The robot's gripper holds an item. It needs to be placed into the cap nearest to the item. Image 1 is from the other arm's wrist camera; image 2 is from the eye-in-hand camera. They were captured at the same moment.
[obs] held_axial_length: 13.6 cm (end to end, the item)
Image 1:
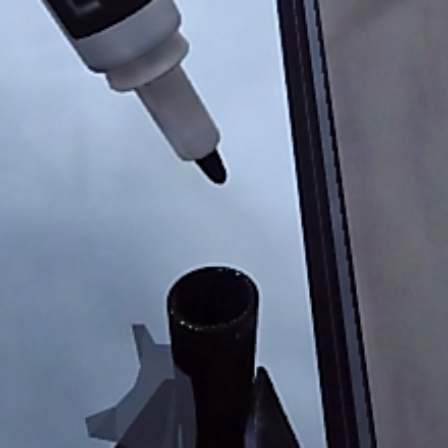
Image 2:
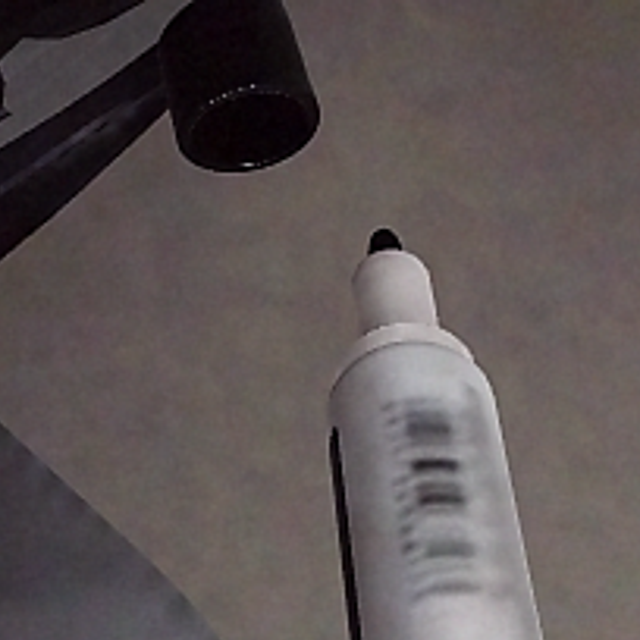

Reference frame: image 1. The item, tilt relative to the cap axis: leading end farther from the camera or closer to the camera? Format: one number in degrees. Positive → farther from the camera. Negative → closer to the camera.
1

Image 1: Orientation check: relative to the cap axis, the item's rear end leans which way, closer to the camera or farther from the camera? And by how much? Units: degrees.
Closer, 1°

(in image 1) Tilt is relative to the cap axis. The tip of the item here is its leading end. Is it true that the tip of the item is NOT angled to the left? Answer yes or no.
yes

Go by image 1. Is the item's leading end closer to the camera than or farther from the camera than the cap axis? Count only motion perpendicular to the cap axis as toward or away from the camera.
Farther

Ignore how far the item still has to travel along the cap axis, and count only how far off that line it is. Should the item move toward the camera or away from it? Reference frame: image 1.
toward

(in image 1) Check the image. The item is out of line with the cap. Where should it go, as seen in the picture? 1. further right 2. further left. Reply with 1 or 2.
2

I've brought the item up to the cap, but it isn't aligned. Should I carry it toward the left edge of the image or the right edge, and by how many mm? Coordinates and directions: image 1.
The left edge, 1.5 mm
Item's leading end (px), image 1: (222, 182)
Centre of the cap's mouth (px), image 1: (213, 295)
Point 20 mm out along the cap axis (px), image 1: (212, 187)
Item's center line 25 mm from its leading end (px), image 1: (142, 52)
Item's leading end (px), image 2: (382, 234)
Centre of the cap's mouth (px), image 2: (250, 132)
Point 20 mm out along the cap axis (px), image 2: (300, 309)
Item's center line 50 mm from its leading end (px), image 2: (437, 587)
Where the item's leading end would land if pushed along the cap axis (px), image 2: (344, 106)
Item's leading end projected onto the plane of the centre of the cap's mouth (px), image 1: (222, 255)
